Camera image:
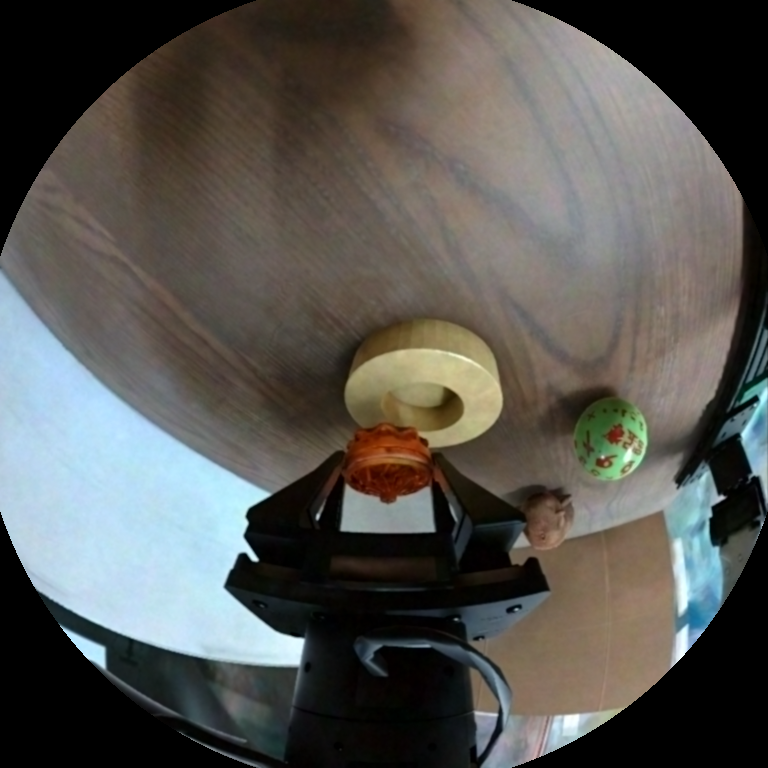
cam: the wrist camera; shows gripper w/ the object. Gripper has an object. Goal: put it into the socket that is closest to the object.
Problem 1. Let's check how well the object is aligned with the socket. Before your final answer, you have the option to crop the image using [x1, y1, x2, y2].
[240, 300, 510, 570]
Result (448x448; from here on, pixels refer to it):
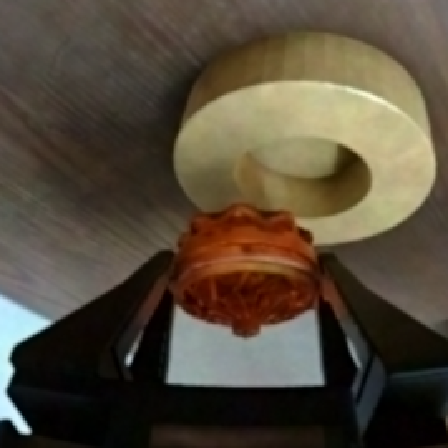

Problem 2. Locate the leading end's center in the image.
(245, 243)

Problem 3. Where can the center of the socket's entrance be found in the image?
(303, 182)

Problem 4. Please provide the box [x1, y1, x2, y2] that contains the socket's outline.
[234, 135, 372, 218]

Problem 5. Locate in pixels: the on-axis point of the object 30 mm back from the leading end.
(245, 318)

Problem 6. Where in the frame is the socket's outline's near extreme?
(311, 136)

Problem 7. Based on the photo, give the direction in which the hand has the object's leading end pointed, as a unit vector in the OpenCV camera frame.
[0.00, -0.70, 0.71]

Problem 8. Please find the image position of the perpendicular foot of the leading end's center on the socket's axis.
(299, 241)

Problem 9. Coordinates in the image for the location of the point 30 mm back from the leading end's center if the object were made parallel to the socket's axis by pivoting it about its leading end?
(233, 319)

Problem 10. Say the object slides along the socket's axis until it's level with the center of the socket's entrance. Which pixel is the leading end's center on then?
(253, 185)

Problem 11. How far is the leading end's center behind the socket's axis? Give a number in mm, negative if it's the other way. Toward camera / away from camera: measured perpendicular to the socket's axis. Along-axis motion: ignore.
5.8

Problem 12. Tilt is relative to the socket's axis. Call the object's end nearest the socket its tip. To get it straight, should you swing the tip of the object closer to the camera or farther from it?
closer

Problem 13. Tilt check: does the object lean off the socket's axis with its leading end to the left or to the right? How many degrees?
left, 8°

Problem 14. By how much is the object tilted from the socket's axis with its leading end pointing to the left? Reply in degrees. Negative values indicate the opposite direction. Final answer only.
8
